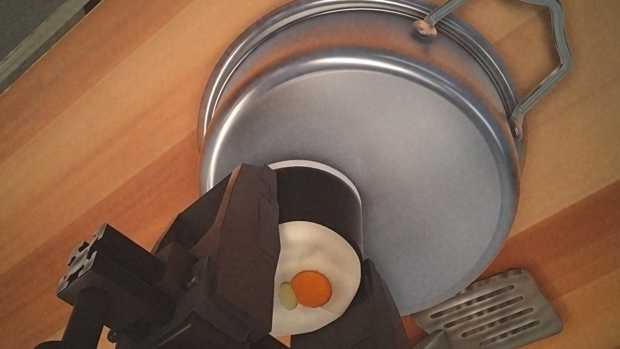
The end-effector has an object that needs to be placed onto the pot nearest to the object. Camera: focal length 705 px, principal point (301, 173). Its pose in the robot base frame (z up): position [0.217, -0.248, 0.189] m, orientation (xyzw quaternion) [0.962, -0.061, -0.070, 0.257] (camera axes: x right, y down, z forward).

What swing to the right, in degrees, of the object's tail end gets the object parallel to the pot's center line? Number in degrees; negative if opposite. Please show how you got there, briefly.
Leading end at (292, 213)
20 mm back along its center line: (287, 273)
If it were straight, that would be at (282, 261)
The difference has a component of 6.6 px to the right
At about 4.3 px/mm, that's 6.6 / 4.3 = 1.5 mm
Its tail end leans asin(1.5 / 20) = 4° that way, so its leading end points to the left
Answer: -4

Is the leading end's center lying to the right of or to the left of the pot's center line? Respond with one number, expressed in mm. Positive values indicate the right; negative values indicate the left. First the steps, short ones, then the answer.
Leading end at (292, 213), pot at (354, 204)
Gap along the axis ≈ 8.7 mm
Pushed straight on, it lands at (296, 195)
Its miss has a component of 58.8 px to the left
Scale that way ≈ 3.77 px/mm
Offset = 58.8 / 3.77 = 15.6 mm
Answer: -15.6

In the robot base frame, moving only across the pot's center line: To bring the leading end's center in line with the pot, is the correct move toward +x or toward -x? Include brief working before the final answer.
Move to the right ≈ 15.6 mm, along [0.97, -0.25, 0.00]
Move away from the viewer ≈ 0.2 mm, along [-0.25, -0.97, 0.00]
x: 15.6 × 0.97 + 0.2 × -0.25 = 15.1 mm
Answer: +x

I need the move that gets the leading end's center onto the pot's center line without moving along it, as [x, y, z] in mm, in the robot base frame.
[15.0, -4.1, 0.0]

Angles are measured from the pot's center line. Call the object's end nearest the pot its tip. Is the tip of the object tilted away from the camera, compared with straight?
No

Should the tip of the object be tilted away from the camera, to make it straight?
Yes

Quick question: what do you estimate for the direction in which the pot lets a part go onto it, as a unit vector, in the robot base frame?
[0.00, 0.00, -1.00]

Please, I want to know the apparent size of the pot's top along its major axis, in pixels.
312 px

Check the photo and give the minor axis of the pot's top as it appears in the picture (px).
262 px

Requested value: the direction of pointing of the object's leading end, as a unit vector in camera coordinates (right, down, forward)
[0.04, -0.65, 0.76]

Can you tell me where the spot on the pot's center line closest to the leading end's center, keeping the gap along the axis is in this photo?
(352, 223)
